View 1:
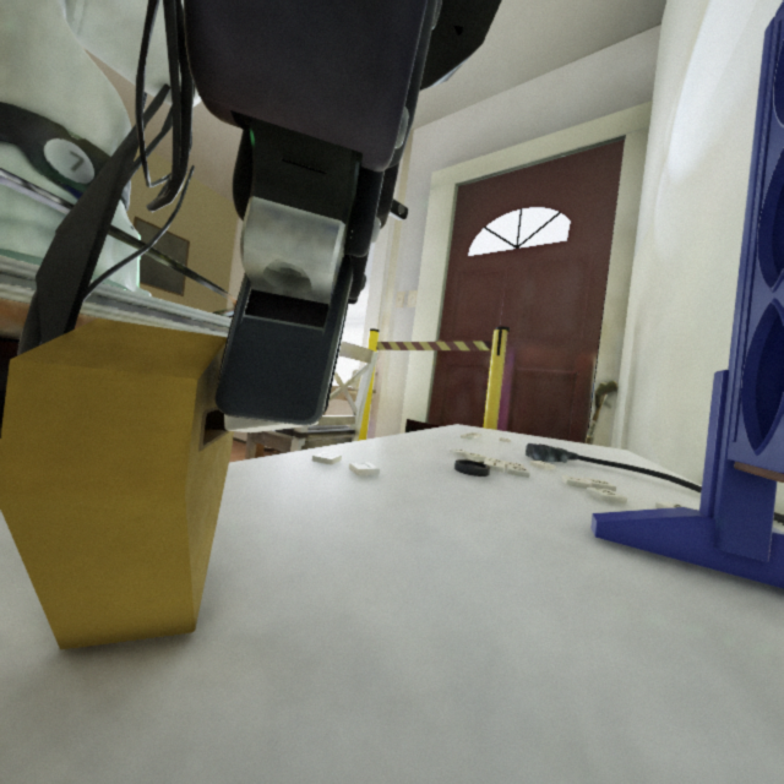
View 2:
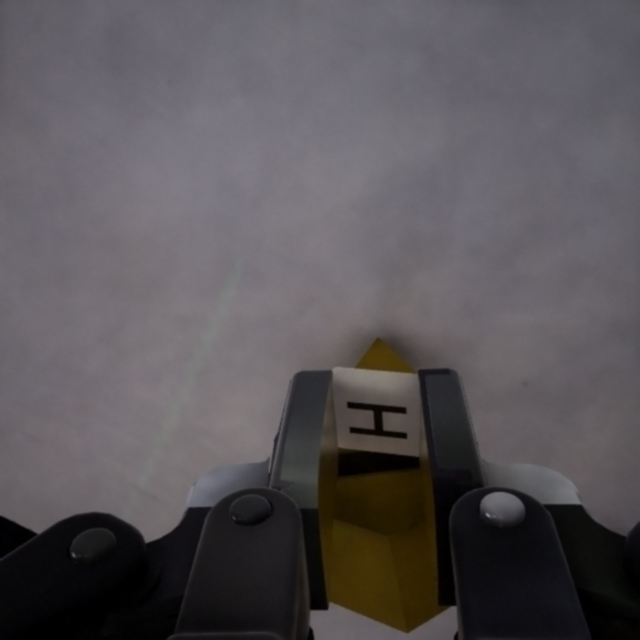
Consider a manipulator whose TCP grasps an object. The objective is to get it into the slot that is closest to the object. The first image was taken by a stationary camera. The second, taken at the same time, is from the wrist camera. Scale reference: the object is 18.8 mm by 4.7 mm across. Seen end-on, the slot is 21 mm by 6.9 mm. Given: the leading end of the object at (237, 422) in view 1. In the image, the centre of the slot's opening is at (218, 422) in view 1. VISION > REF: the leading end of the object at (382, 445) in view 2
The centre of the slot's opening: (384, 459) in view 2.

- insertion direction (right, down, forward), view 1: [-0.95, -0.11, -0.30]
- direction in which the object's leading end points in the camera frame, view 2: [0.09, 0.77, 0.64]

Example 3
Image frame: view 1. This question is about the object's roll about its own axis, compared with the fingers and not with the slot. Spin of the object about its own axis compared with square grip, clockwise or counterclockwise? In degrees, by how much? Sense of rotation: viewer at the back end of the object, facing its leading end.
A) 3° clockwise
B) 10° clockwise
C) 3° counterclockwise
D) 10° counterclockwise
B
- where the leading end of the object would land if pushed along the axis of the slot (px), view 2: (385, 461)
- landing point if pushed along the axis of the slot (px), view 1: (218, 421)
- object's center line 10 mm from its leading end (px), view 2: (380, 411)

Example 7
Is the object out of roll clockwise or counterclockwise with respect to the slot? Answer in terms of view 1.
clockwise

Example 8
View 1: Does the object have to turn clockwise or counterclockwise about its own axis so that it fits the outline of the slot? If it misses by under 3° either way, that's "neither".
counterclockwise
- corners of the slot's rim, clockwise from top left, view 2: (333, 454), (434, 442), (438, 465), (332, 477)

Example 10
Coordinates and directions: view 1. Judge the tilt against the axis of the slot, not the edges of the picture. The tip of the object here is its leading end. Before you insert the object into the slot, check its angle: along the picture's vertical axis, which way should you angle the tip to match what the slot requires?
Up

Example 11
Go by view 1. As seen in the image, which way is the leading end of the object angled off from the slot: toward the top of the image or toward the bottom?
bottom
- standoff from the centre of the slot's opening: 4.0 mm
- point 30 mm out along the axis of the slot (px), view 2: (360, 331)

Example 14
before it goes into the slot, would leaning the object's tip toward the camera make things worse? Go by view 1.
no

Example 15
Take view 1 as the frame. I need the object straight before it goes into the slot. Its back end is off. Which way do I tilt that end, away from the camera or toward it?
Away from the camera.
